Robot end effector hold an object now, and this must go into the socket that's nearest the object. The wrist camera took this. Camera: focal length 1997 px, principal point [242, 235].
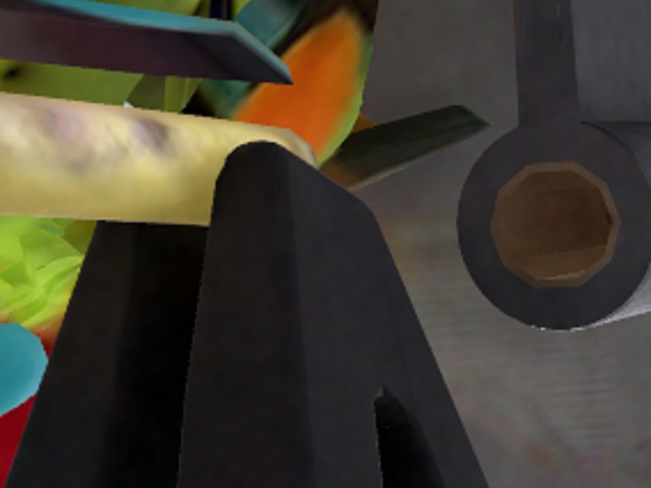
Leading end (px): [294, 181]
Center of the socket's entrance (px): [554, 225]
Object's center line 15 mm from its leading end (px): [139, 167]
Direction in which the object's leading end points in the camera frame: [0.60, 0.03, 0.80]
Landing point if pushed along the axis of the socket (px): [382, 175]
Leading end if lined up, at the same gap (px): [478, 234]
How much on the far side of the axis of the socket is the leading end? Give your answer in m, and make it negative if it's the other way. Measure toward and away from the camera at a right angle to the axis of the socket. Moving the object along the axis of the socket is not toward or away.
0.0120
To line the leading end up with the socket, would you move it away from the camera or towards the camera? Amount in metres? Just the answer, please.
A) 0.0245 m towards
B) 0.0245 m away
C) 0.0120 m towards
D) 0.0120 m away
C
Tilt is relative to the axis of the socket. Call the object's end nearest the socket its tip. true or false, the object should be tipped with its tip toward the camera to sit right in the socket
false
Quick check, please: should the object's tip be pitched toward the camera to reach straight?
No
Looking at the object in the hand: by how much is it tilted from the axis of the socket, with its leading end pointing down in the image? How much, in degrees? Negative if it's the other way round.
5
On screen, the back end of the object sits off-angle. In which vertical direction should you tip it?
Down
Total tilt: 9°
